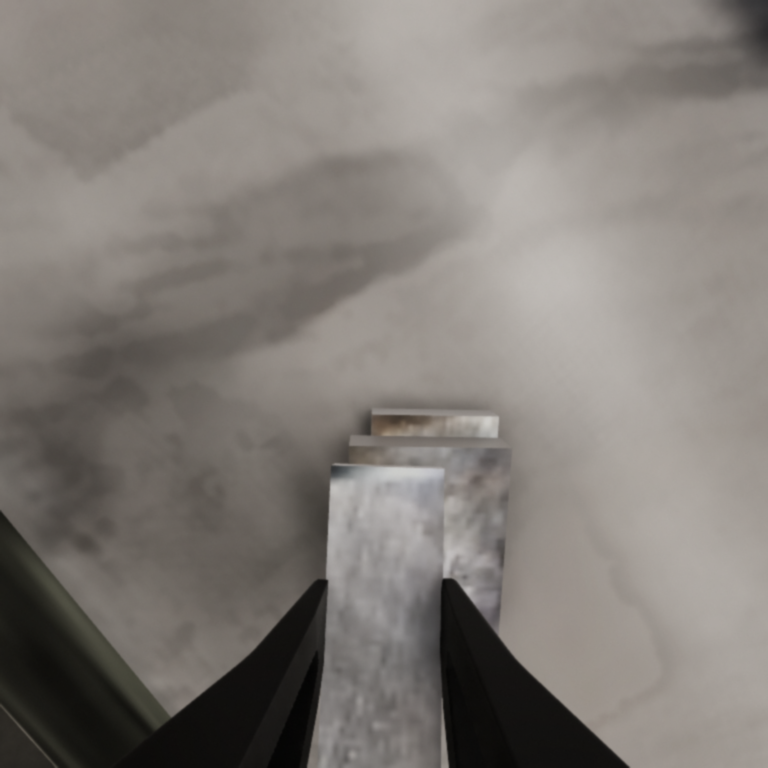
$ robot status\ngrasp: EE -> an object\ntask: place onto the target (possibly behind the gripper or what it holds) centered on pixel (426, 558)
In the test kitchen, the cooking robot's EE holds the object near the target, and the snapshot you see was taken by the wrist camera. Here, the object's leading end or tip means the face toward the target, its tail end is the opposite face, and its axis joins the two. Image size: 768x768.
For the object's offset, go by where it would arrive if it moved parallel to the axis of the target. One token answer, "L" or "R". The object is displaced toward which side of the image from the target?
L

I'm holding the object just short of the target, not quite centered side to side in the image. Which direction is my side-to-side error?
Leftward.

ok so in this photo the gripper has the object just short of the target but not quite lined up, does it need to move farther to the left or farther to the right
farther to the right

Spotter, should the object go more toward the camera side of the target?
No

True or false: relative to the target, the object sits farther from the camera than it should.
False

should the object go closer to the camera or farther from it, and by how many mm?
farther from the camera, 2.9 mm

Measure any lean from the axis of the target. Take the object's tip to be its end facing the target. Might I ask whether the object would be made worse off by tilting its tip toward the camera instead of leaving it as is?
No
